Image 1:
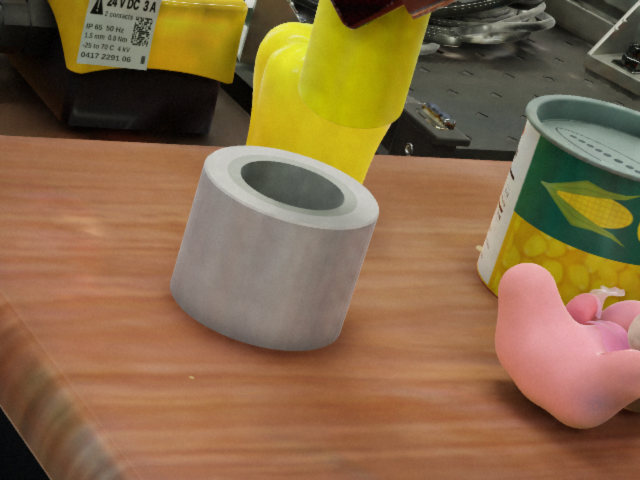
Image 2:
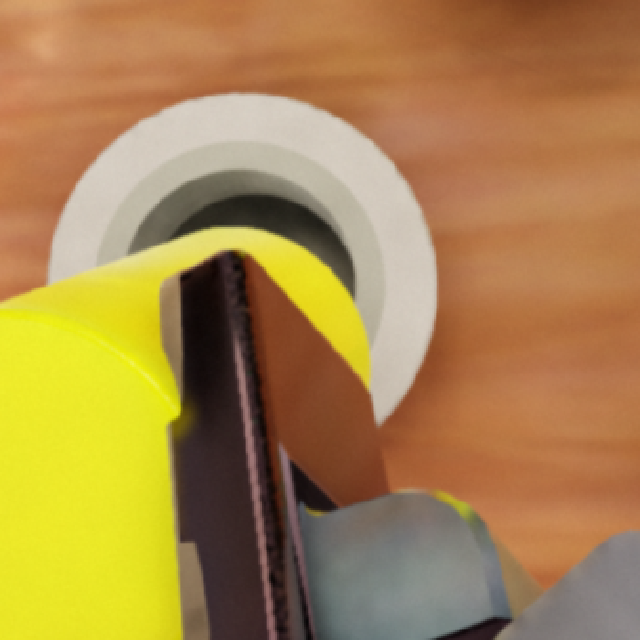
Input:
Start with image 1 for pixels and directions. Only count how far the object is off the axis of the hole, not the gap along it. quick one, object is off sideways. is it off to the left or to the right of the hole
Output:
to the right
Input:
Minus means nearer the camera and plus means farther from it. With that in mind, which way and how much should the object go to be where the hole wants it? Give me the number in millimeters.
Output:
+7 mm
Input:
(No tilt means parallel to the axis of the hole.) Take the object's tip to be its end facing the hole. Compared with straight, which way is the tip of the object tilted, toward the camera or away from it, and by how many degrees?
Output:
Away from the camera, 15.4°
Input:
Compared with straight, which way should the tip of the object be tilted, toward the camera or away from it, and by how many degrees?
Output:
Toward the camera, 15.4°
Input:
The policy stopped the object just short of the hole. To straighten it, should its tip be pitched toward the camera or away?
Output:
Its tip should be pitched toward the camera.
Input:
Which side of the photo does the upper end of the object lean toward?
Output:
The left.
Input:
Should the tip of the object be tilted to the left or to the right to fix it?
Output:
The tip should be tilted to the left.
